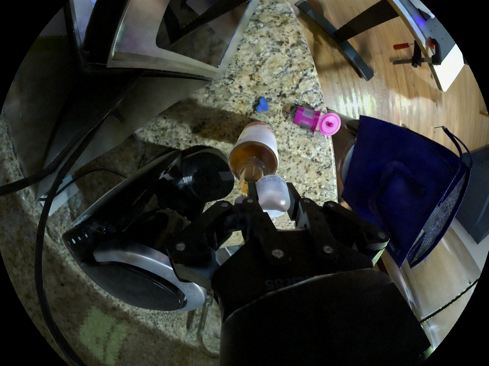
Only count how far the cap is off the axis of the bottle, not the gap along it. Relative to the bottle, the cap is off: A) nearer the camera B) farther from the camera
A
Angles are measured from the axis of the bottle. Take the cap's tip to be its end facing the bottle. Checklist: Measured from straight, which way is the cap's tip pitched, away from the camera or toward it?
The tip is pitched 5.5° toward the camera.
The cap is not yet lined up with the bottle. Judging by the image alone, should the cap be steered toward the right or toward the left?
Toward the left
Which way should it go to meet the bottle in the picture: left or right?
Left
